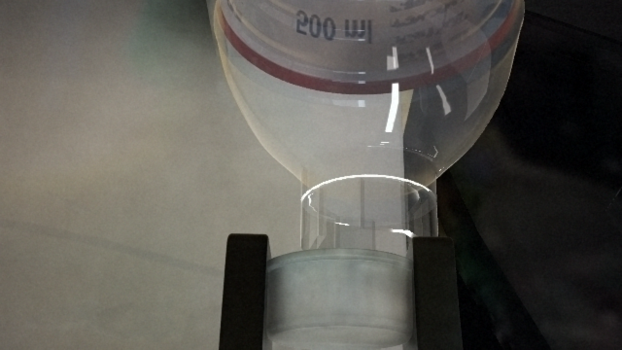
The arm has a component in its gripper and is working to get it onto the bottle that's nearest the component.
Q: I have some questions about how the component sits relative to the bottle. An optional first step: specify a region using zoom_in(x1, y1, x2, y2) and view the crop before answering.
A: zoom_in(170, 70, 450, 350)
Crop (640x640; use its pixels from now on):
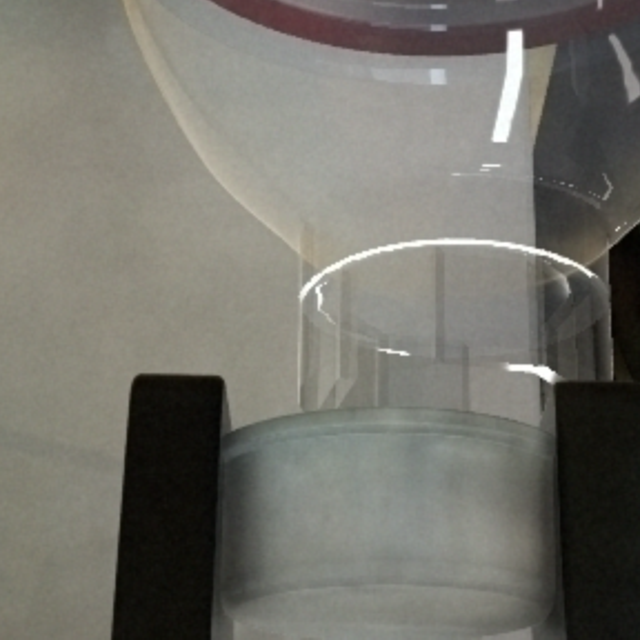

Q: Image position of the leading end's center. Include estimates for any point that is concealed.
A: (387, 459)

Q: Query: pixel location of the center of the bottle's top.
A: (454, 404)

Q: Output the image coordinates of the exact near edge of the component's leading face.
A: (383, 404)

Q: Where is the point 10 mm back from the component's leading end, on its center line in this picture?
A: (388, 585)

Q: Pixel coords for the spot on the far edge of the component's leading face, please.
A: (391, 504)

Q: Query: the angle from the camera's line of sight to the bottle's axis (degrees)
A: 71

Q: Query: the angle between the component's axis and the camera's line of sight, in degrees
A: 74

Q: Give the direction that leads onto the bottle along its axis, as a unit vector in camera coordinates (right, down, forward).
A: [0.02, -0.91, 0.41]

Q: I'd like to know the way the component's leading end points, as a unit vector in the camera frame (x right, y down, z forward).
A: [0.01, -0.92, 0.40]

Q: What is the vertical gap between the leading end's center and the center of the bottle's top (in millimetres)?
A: 4.1

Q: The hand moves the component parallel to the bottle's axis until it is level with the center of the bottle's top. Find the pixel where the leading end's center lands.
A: (387, 411)

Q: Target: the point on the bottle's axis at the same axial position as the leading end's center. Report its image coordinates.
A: (455, 453)

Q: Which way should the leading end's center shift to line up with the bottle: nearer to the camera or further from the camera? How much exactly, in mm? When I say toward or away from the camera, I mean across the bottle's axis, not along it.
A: 1.7 mm nearer

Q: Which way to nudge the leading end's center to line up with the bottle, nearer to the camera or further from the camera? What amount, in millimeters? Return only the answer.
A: 1.7 mm nearer

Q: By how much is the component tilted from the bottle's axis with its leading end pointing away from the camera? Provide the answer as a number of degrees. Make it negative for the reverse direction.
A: -1

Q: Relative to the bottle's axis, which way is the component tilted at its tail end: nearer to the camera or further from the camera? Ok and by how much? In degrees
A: 1° further
